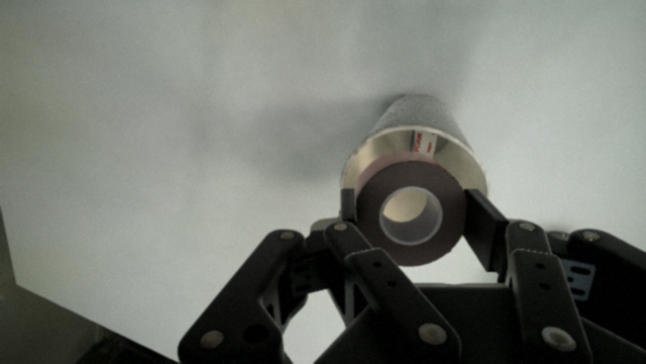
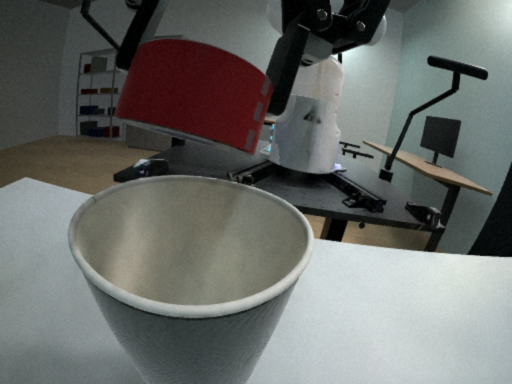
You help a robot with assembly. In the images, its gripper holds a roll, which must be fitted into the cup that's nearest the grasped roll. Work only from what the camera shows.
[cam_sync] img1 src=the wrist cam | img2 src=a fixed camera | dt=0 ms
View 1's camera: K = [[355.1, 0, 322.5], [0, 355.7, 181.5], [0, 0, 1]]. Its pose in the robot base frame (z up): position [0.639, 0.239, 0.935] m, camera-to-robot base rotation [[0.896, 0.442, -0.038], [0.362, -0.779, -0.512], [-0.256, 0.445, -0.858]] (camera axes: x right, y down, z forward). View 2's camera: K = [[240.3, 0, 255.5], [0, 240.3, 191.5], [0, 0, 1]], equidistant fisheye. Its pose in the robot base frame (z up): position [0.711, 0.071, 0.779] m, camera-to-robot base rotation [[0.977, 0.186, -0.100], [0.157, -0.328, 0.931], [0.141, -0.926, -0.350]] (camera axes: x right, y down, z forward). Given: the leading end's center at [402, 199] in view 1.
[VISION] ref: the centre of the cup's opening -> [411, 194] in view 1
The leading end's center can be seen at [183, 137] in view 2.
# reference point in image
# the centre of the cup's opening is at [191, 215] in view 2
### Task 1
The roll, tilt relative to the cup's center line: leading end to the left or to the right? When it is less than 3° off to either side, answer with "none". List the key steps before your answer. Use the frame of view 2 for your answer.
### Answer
Leading end at [183, 137]
20 mm back along its center line: [200, 85]
If it were straight, that would be at [189, 81]
The difference has a component of 11.1 px to the right
At about 2.78 px/mm, that's 11.1 / 2.78 = 4.0 mm
Its back end leans asin(4.0 / 20) = 12° that way, so its leading end points to the left
Final answer: Left
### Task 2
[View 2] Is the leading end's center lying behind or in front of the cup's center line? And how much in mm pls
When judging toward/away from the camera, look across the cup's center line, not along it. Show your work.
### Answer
View 2: leading end at [183, 137], cup at [191, 215]
View 1: leading end at [402, 199], cup at [411, 194]
Let g be the gap along the axis, d the offset away from view 2's camera, and s the offset to the right in view 2
s ≈ -4.2 mm
In view 2 it looks 27.7 mm out along the axis: 0.89 g + 0.46 d + 0.01 s = 27.7
In view 1 it looks 3.4 mm out along the axis: 0.48 g - 0.88 d = 3.4
Solving: g = 25.9 mm, d = 10.2 mm
Final answer: Behind, 10.2 mm
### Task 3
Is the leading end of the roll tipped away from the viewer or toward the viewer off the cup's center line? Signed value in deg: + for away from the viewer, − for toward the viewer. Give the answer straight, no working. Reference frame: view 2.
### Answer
-12
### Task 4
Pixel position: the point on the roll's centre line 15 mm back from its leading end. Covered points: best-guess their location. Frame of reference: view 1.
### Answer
[407, 209]
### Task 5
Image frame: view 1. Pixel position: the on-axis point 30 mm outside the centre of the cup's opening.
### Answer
[408, 221]
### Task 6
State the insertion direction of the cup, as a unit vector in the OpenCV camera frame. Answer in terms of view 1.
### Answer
[0.26, -0.44, 0.86]
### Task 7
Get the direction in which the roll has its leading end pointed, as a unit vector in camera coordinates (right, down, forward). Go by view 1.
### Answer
[0.06, -0.26, 0.96]
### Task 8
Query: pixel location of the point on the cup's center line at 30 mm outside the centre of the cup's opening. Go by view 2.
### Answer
[196, 130]
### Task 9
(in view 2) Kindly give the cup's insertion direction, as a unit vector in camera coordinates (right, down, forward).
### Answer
[-0.14, 0.93, 0.35]
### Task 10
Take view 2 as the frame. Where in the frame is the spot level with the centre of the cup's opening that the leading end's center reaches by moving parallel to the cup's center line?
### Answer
[180, 203]
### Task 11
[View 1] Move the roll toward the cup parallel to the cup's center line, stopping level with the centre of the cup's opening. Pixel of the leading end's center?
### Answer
[405, 178]
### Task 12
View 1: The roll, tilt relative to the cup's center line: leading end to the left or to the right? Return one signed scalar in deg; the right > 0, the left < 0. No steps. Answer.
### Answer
-11
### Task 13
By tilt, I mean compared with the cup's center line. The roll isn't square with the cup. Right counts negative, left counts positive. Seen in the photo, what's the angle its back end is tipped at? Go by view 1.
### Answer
-11°
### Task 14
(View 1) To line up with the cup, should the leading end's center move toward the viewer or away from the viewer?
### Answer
Away
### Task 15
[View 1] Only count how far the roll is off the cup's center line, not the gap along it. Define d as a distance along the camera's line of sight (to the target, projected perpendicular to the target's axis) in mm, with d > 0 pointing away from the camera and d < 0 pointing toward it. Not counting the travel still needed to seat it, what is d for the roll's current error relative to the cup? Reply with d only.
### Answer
-10.2
